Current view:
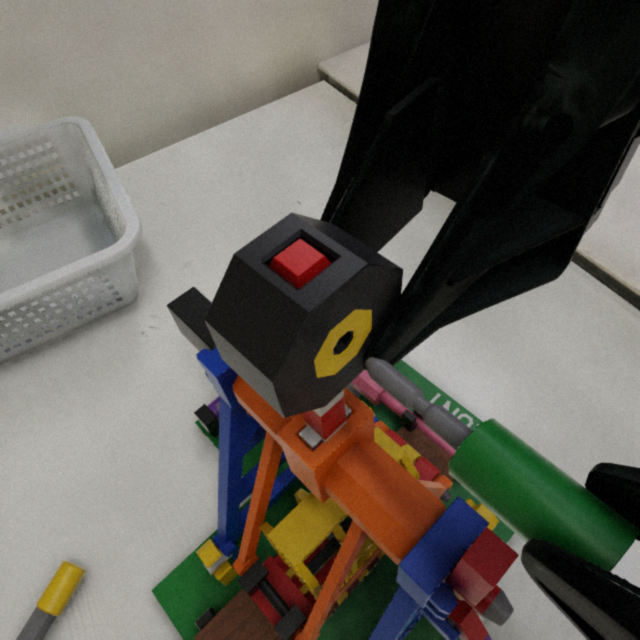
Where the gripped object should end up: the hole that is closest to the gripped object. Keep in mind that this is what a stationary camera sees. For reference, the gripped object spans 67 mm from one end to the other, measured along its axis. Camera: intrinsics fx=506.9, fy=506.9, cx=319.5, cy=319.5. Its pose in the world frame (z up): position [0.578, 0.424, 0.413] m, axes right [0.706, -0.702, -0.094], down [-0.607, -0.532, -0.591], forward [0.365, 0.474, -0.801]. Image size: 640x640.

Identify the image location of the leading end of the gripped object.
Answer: [368, 361]
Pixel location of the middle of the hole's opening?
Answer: [344, 343]
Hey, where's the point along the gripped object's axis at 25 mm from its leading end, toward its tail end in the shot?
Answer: [441, 421]
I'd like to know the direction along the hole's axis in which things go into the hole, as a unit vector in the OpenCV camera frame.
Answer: [-0.70, -0.54, 0.46]
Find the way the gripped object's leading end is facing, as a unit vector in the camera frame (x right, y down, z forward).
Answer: [-0.64, -0.53, 0.56]
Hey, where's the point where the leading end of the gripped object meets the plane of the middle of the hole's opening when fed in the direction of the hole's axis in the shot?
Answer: [344, 342]
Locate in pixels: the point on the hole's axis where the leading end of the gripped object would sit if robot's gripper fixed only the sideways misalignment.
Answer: [368, 362]
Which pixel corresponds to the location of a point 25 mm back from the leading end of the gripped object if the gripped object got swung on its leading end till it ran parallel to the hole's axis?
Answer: [445, 421]
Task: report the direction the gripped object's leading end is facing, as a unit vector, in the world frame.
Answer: [0.07, 0.99, -0.07]
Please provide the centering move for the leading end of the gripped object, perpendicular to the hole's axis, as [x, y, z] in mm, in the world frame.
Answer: [0.0, 0.0, -0.5]
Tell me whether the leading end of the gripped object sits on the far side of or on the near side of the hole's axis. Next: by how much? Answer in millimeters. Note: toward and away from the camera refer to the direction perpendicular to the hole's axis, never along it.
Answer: 0.5 mm to the near side
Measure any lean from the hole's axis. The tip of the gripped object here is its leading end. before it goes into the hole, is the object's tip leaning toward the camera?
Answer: no
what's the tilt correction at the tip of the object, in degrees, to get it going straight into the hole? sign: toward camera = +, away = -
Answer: +7°
